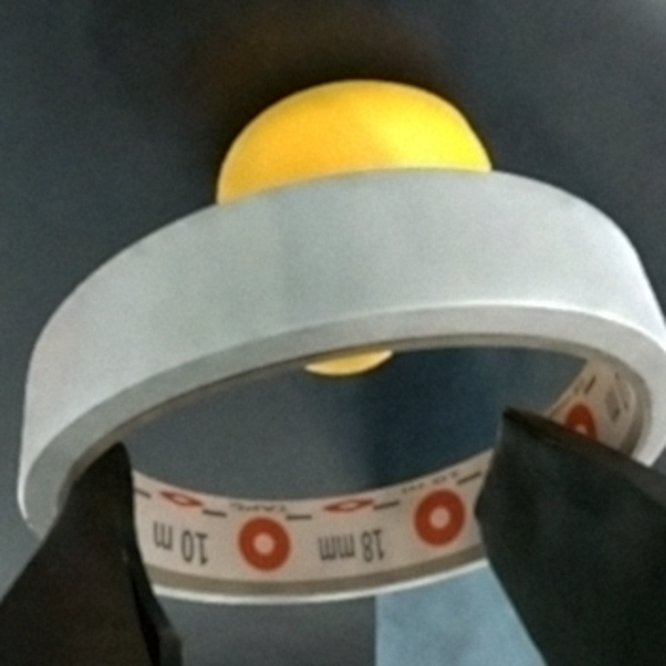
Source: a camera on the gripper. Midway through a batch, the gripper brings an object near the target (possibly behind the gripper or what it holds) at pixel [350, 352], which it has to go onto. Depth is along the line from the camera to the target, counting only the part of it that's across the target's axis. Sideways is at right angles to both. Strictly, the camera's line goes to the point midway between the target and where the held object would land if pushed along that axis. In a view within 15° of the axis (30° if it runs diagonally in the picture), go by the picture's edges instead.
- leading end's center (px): x=343, y=389
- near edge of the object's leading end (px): x=285, y=174
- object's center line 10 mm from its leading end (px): x=353, y=452
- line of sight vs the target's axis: 55°
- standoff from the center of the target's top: 0.8 cm
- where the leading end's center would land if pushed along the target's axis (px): x=334, y=346
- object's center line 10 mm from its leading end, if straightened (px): x=356, y=450

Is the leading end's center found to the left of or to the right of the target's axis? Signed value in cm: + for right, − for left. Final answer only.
-0.2

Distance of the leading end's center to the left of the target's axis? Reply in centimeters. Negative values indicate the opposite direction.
0.2

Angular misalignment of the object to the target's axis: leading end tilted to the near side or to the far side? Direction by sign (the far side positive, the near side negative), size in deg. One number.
-3

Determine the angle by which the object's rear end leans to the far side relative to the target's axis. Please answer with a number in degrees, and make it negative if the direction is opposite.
3

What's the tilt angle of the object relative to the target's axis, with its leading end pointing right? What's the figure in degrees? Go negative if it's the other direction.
3

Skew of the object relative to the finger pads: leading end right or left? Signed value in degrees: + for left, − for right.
-4

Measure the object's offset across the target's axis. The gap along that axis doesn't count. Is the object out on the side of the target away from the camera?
No

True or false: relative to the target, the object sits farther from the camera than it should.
False
